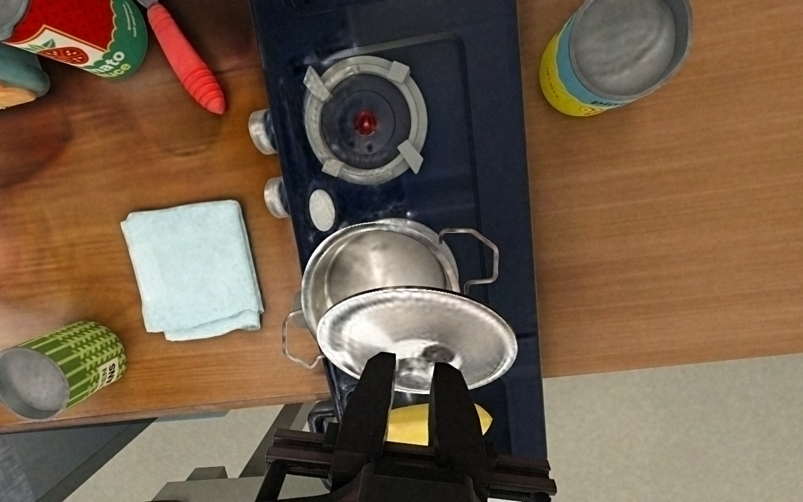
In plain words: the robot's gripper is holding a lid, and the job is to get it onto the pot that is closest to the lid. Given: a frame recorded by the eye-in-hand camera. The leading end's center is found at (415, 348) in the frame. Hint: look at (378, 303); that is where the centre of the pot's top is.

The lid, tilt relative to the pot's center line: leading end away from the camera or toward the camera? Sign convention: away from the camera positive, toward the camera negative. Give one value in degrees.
-32.5

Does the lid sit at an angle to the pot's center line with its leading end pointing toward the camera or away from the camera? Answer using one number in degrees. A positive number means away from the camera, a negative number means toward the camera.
-32.5

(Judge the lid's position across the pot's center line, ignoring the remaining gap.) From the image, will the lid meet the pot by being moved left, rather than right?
Yes

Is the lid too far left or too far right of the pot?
right

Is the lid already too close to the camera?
No

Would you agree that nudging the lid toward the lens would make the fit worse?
No

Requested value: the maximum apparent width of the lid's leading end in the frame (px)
200 px

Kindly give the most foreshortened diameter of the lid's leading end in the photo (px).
105 px

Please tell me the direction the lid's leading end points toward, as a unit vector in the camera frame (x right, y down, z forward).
[0.09, -0.70, 0.71]

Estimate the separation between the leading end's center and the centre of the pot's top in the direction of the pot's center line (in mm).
29.4 mm

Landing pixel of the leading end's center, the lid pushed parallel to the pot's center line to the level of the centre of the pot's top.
(417, 323)

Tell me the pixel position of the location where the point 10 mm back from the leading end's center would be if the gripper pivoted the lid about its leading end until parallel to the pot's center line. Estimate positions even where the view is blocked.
(415, 358)
